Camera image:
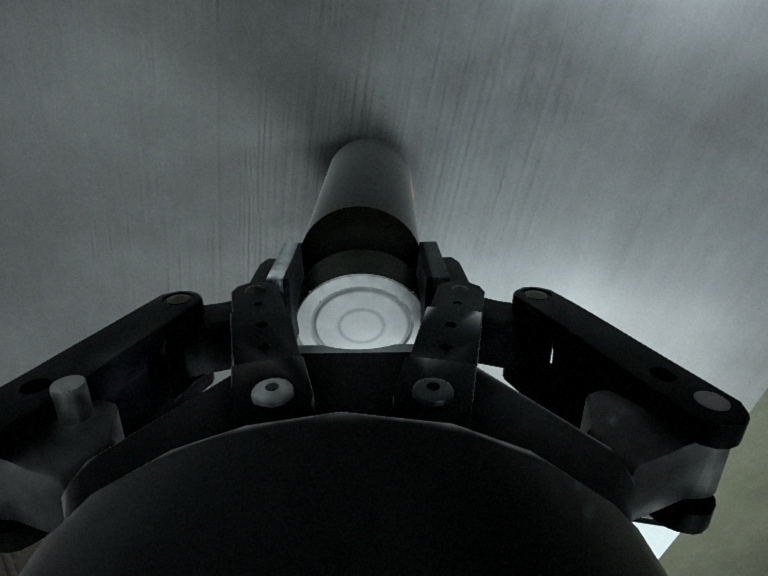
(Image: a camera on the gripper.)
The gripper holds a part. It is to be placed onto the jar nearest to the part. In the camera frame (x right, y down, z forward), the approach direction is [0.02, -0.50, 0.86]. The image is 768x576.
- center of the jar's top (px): (360, 264)
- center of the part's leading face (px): (361, 299)
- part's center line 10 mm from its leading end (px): (361, 320)
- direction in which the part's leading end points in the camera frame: [-0.04, -0.64, 0.77]
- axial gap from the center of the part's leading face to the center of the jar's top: 5.4 mm
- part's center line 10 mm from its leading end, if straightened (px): (359, 316)
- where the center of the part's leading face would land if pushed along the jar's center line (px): (362, 291)
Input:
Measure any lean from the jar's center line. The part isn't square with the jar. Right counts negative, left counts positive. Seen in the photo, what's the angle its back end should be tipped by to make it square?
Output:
4°
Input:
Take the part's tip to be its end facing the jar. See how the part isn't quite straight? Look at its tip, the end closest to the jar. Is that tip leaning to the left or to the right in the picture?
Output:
Left
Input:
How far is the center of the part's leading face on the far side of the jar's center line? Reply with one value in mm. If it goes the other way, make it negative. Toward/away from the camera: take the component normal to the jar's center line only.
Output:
10.2
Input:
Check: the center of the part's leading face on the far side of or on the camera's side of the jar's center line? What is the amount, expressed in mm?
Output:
far side, 10.2 mm
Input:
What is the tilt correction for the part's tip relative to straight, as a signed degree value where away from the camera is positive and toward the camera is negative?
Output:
+9°
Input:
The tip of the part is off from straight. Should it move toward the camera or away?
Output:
away
